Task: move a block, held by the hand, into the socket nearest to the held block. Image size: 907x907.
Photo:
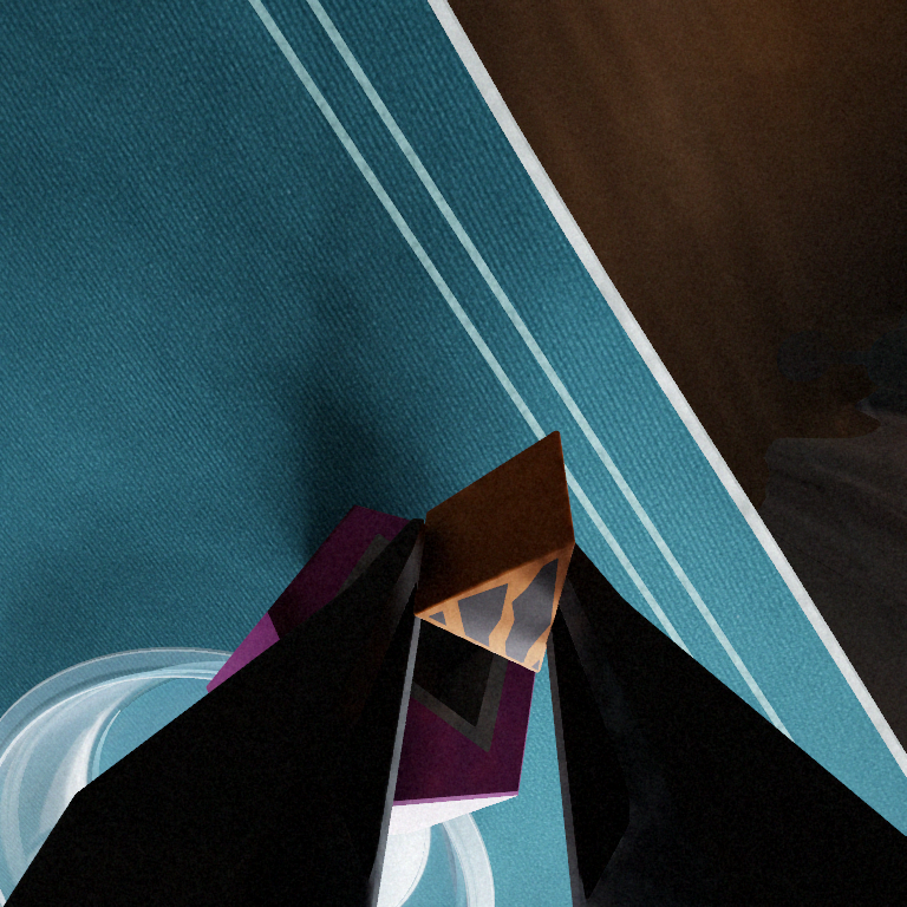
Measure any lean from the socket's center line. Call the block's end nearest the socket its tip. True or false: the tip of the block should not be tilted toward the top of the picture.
True
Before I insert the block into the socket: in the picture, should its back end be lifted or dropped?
Lifted
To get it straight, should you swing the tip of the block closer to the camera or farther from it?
farther
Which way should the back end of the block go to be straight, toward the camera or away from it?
Toward the camera, by 2°.
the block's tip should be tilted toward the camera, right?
no
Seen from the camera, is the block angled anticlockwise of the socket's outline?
Yes
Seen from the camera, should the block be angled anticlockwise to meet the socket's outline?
No
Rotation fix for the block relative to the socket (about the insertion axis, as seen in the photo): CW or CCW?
CW
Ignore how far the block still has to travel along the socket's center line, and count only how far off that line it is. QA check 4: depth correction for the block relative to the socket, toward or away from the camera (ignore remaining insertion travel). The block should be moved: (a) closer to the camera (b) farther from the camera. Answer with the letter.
a
